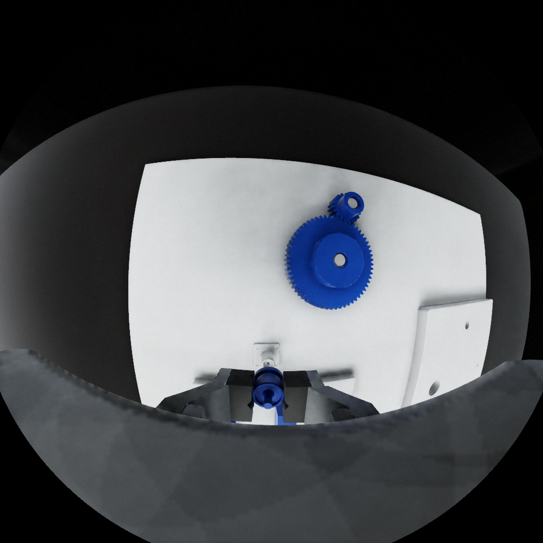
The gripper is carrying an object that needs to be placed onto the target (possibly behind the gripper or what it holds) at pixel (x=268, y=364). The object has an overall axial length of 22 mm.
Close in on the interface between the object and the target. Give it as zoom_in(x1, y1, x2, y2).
zoom_in(210, 310, 320, 420)
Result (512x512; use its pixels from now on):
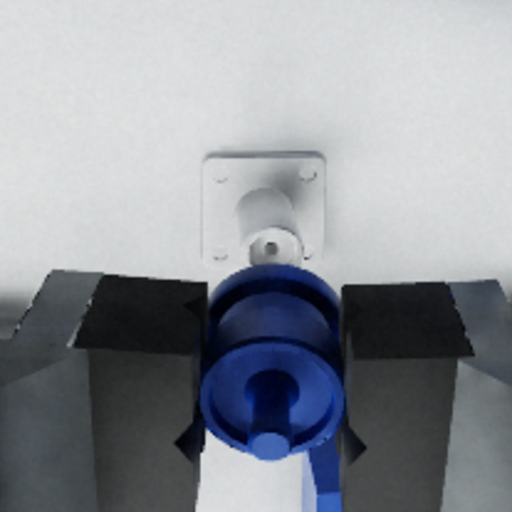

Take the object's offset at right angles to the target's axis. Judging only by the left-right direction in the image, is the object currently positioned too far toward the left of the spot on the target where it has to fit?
Yes

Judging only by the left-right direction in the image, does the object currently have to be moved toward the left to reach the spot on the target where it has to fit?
No

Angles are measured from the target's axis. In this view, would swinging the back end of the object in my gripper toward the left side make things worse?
Yes

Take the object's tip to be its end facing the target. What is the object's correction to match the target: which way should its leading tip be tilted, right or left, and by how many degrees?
Left, 6 degrees

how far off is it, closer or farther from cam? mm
closer, 4 mm

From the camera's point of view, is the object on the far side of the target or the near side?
The near side

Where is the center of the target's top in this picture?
(272, 255)

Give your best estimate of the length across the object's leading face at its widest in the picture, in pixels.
144 px

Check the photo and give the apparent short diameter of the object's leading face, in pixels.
120 px

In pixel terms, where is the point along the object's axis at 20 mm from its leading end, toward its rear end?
(270, 432)

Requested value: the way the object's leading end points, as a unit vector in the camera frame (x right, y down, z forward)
[0.00, 0.03, 1.00]

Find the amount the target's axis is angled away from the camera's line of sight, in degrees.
24°

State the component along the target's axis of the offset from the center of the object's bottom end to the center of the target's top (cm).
2.6 cm

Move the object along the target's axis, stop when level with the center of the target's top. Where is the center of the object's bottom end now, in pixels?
(256, 229)

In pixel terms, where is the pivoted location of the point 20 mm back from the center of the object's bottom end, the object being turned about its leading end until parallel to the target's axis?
(295, 429)
